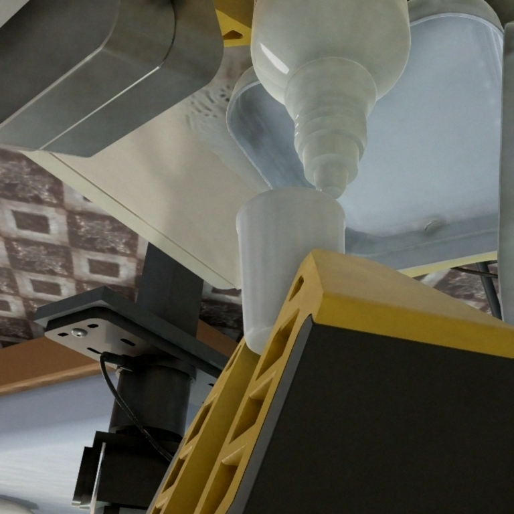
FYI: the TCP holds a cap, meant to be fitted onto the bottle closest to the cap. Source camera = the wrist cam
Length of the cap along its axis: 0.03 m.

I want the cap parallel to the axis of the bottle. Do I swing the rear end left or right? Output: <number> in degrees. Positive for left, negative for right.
4
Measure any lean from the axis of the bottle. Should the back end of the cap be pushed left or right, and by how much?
Left, 4°
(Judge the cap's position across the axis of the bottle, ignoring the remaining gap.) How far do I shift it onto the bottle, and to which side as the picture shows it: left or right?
9.0 mm to the right
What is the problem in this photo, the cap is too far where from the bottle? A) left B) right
A
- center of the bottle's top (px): (330, 193)
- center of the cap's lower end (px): (290, 220)
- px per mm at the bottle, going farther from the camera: 2.7
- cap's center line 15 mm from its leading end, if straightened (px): (287, 277)
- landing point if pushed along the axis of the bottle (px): (292, 191)
